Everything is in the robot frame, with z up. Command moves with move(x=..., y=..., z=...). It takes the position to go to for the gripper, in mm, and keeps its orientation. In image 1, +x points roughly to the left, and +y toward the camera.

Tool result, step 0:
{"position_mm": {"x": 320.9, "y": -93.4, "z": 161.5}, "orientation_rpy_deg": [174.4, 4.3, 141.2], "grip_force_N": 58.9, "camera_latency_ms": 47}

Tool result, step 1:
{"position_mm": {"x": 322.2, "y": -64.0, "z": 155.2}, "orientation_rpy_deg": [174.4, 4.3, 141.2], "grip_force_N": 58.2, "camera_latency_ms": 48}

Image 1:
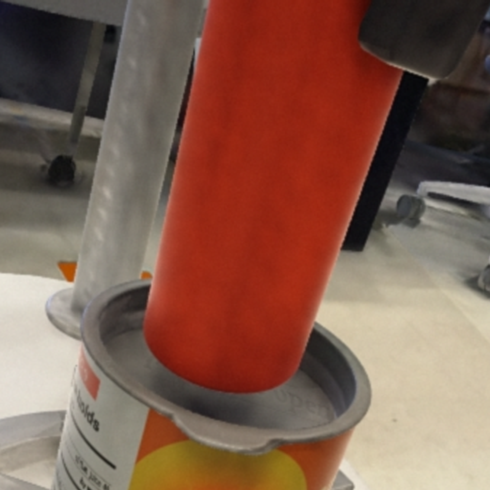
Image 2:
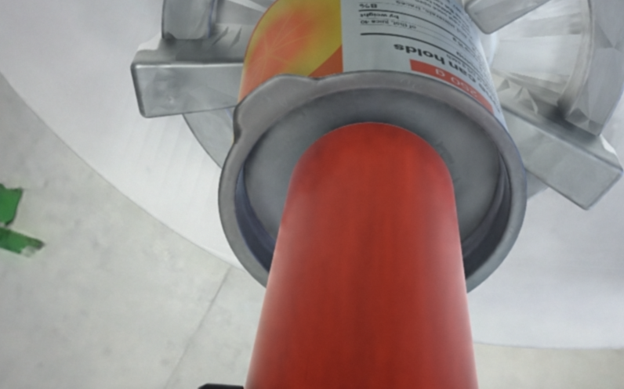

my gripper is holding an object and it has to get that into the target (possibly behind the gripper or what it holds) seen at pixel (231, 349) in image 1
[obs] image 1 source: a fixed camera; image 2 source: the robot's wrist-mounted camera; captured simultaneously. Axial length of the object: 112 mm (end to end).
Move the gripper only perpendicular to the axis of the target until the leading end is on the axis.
move(x=319.7, y=-68.8, z=155.2)
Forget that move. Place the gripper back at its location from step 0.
move(x=320.9, y=-93.4, z=161.5)
